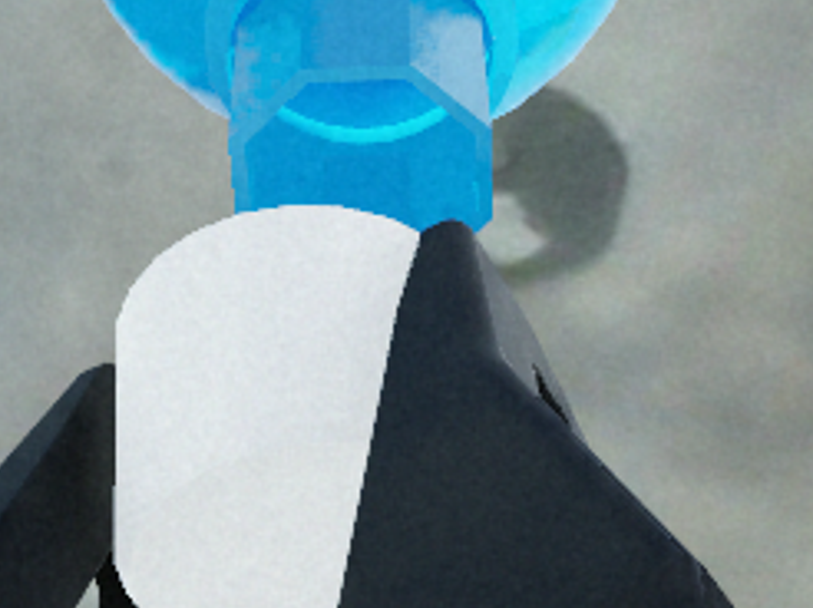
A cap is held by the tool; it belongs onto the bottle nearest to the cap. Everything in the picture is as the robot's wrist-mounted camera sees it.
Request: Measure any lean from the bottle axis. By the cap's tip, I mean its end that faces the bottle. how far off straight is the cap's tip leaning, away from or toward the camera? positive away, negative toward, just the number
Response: -8°

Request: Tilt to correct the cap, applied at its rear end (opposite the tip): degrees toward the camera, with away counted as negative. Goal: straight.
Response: 8°

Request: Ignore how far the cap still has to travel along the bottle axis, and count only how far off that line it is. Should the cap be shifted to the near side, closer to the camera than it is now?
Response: Yes

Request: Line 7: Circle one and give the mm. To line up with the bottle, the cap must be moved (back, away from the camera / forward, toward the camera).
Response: Forward, toward the camera, 2 mm

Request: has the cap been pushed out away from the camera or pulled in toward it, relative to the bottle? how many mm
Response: pushed out away from the camera, 2 mm

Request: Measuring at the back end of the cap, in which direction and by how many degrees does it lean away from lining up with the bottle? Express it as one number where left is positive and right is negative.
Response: -4°

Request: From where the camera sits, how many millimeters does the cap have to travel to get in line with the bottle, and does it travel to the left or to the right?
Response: 5 mm, to the right
